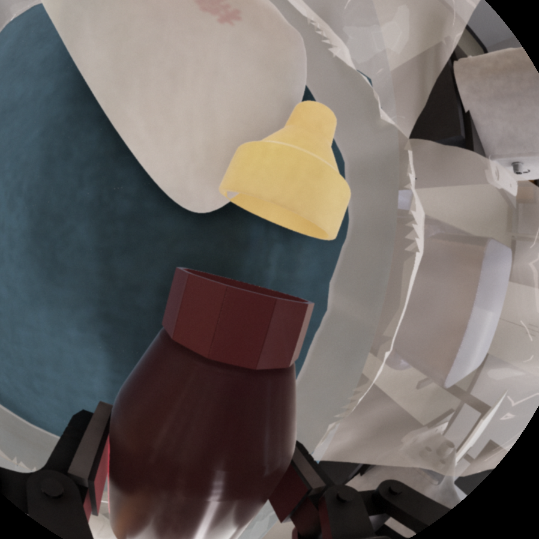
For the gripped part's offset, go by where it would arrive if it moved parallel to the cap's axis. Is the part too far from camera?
No

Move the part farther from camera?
Yes

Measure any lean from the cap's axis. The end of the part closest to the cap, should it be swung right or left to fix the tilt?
It should be swung right.

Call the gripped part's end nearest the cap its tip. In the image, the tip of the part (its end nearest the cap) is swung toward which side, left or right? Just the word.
left

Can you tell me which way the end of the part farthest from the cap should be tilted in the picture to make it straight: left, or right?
Left

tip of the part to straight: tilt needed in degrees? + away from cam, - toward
-7°
